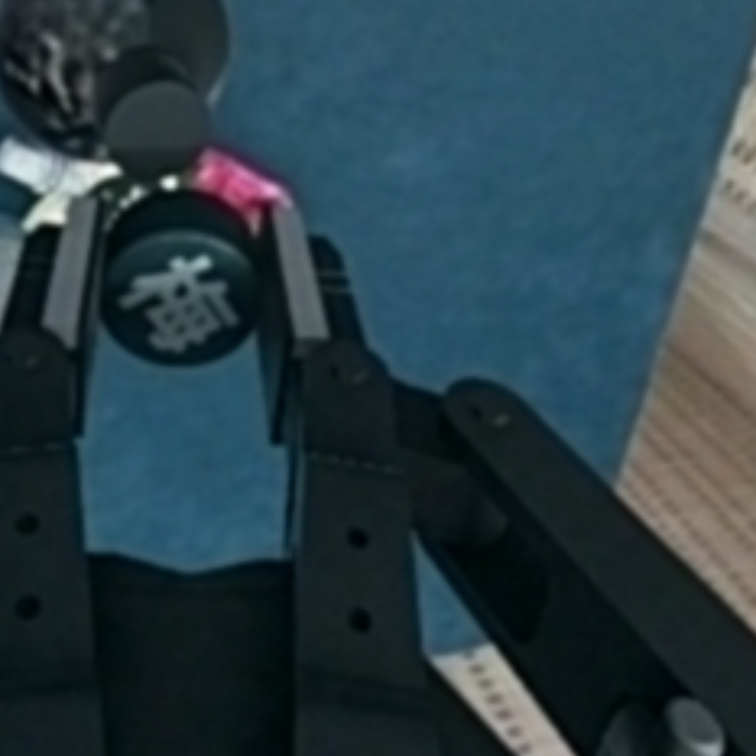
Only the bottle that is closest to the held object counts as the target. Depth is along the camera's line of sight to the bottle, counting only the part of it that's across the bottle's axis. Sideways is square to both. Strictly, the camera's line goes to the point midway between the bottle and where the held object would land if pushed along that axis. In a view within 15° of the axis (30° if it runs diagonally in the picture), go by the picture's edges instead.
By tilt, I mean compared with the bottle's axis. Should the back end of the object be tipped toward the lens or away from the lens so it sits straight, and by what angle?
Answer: Away from the lens, 6°
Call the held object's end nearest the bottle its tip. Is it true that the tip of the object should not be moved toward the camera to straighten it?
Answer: No
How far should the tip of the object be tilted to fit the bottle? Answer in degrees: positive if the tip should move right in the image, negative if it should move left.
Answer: -14°
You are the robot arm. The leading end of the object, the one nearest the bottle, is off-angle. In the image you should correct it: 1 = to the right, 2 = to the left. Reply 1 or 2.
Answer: 2
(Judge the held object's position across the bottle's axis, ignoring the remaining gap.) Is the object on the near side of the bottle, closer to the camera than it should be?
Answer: No
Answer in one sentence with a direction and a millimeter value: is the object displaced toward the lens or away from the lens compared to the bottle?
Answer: It is displaced 9 mm away from the lens.
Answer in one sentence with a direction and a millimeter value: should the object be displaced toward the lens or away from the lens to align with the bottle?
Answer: It should be displaced 9 mm toward the lens.
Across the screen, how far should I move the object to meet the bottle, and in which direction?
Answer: 7 mm to the right
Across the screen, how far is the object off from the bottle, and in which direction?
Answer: 7 mm to the left
